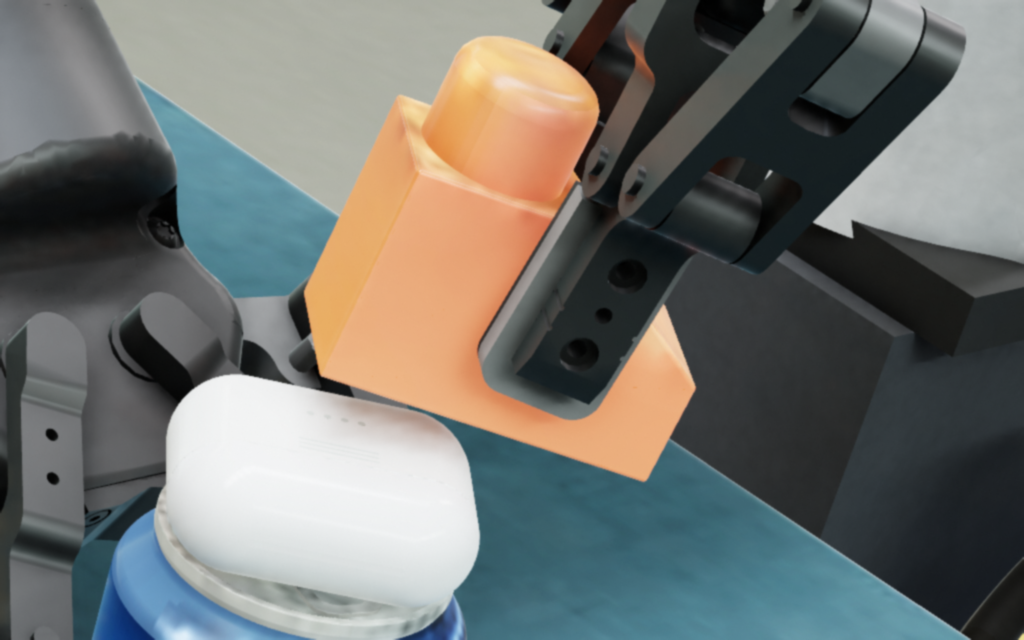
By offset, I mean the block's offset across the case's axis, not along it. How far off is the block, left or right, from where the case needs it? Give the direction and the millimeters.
20 mm right
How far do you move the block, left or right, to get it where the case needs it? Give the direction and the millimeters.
20 mm left
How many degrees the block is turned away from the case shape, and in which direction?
4° counterclockwise
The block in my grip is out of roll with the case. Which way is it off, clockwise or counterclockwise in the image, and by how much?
Counterclockwise, by 4°.
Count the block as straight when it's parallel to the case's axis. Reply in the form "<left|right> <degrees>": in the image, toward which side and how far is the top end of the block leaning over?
right 8
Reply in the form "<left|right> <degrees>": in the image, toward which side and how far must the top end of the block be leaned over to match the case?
left 8
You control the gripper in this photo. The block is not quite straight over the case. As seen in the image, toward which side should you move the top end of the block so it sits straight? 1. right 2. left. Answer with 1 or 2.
2
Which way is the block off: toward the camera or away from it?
Away from the camera, 18 mm.
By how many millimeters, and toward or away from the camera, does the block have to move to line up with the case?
18 mm toward the camera.
